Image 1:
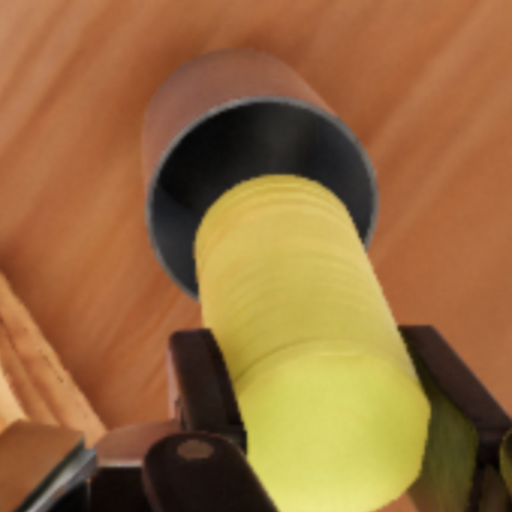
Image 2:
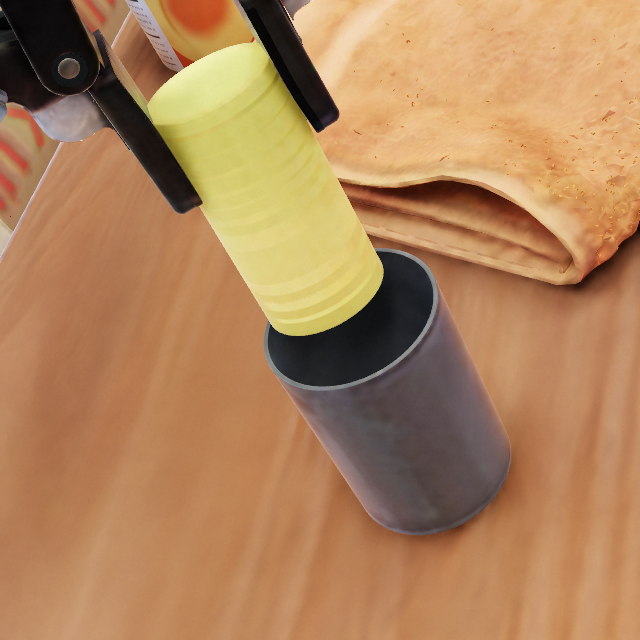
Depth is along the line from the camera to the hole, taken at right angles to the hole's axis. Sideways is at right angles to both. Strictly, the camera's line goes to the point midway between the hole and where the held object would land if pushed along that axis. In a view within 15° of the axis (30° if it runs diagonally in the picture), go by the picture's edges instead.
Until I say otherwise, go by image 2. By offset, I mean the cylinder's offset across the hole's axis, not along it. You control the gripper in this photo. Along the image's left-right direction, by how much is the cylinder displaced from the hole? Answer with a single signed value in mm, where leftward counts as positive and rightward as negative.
+2.0 mm

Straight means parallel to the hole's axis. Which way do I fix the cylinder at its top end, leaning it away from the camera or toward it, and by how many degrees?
Toward the camera, 9°

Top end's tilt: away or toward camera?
away

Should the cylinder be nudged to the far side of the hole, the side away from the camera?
No

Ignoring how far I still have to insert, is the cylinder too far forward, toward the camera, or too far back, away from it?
It's too far back.
